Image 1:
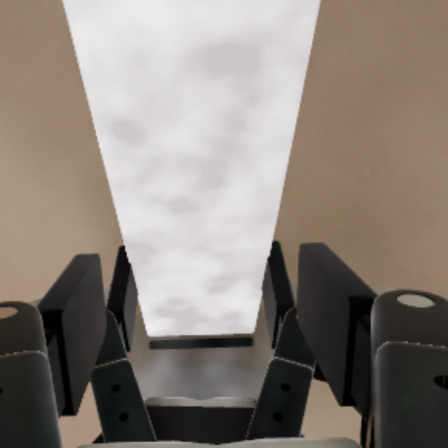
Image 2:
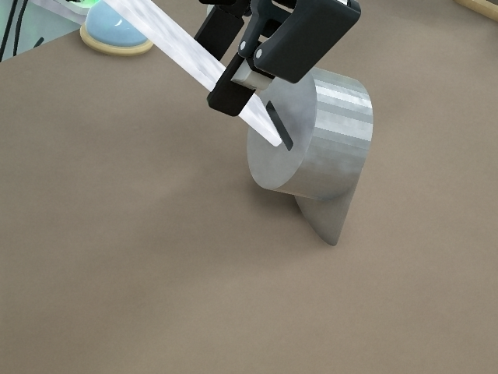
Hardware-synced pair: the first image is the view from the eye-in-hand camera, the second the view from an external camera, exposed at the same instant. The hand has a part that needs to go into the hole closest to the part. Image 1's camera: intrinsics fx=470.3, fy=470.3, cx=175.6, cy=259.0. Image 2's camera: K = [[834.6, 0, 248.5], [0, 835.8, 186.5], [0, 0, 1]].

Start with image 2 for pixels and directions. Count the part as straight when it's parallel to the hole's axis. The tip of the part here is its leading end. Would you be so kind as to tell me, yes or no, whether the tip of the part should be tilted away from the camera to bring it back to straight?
No
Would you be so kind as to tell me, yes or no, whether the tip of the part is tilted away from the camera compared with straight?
Yes
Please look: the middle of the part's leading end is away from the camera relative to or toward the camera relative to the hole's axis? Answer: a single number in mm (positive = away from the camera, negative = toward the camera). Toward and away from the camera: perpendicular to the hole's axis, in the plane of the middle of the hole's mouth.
-0.1
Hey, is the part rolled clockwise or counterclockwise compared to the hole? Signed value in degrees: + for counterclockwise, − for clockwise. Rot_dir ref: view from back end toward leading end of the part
0
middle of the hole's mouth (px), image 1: x=201, y=343
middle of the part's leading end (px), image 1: x=200, y=330
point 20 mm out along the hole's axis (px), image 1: x=200, y=311
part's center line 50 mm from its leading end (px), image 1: x=199, y=277
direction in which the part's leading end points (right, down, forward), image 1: [0.05, 0.55, 0.83]
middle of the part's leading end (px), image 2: x=268, y=122
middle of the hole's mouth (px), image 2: x=279, y=125
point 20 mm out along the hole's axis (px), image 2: x=252, y=118
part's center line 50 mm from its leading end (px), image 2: x=219, y=79
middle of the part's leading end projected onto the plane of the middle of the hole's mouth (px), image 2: x=279, y=125
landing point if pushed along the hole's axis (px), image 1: x=200, y=343
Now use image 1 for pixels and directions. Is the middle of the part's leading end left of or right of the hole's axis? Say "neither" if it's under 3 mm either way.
neither
